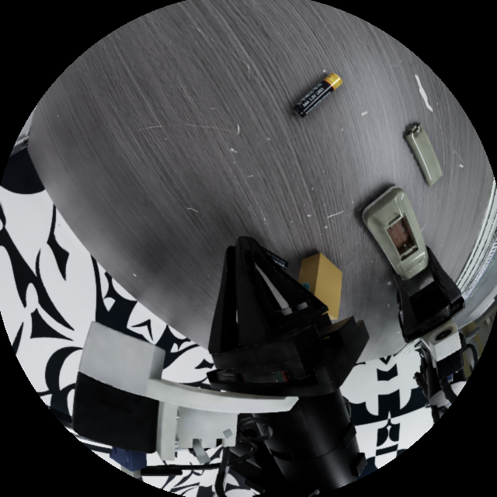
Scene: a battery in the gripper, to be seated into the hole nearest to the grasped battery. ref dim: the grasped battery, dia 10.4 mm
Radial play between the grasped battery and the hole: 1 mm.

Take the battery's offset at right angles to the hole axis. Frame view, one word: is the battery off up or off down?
up
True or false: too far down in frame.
False
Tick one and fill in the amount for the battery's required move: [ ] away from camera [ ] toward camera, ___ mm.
Toward camera, 9.6 mm
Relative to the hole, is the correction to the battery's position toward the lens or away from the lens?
Toward the lens
